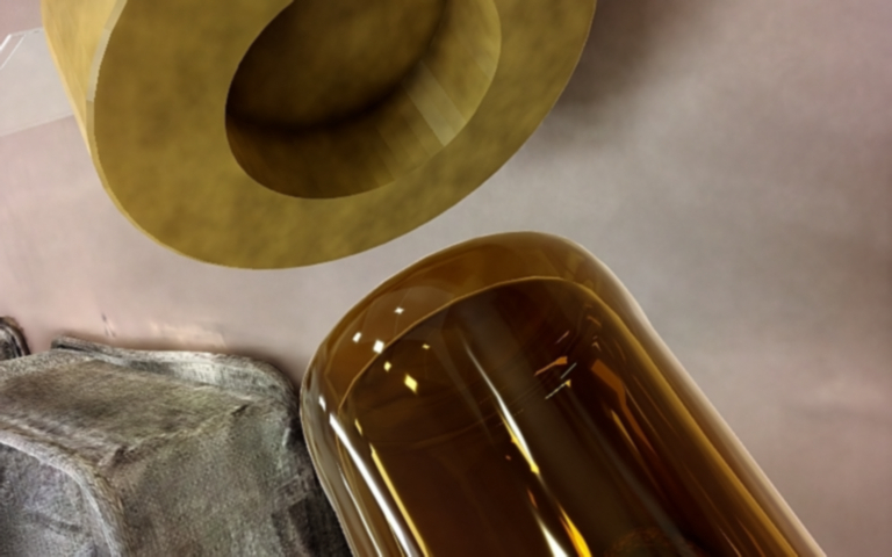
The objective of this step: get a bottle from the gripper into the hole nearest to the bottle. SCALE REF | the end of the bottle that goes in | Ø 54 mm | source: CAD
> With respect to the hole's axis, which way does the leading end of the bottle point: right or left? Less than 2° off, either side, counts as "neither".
neither

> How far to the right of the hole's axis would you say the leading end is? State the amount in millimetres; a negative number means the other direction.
-11.0

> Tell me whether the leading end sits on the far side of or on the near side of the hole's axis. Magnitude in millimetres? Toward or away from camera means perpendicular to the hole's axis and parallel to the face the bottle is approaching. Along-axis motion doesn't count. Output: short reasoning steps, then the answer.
Leading end at (447, 335), hole at (371, 93)
Gap along the axis ≈ 47.8 mm
Pushed straight in, it lands at (326, 134)
Its miss has a component of 11.1 px to the far side
Scale that way ≈ 3.65 px/mm
Offset = 11.1 / 3.65 = 3.0 mm
So: far side, 3.0 mm

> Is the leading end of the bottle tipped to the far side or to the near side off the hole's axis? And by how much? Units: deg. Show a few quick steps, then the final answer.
If it were straight, the bottle would be seen about 65° from end-on
It's seen about 61° from end-on
Its rear end leans 65 - 61 = 4° to the near side, so its leading end points to the far side
So: far side, 4°
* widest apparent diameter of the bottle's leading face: 308 px
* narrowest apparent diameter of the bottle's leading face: 153 px
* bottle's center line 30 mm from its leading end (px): (540, 498)
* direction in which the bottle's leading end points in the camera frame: [-0.43, -0.72, 0.54]
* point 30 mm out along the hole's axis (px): (448, 210)
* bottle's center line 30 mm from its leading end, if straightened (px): (546, 501)
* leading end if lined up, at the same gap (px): (502, 291)
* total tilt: 5°
